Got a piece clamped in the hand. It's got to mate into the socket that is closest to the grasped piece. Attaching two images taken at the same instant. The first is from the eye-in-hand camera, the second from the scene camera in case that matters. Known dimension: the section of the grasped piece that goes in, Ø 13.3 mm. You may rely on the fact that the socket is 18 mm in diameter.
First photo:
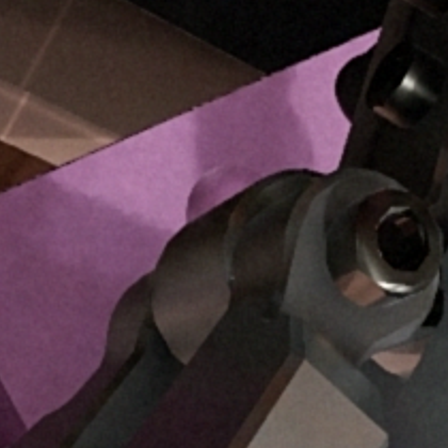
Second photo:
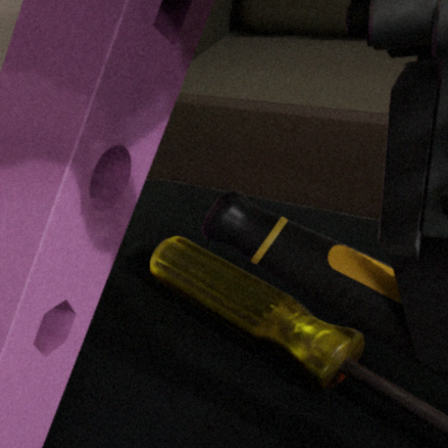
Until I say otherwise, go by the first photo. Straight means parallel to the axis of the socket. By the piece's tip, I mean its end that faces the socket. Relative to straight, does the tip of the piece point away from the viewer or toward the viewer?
toward
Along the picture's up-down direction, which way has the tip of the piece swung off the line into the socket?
Downward
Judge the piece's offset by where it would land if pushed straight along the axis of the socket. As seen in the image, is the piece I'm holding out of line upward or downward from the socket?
upward
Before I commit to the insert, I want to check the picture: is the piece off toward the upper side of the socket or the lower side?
It's off toward the upper side in the picture.
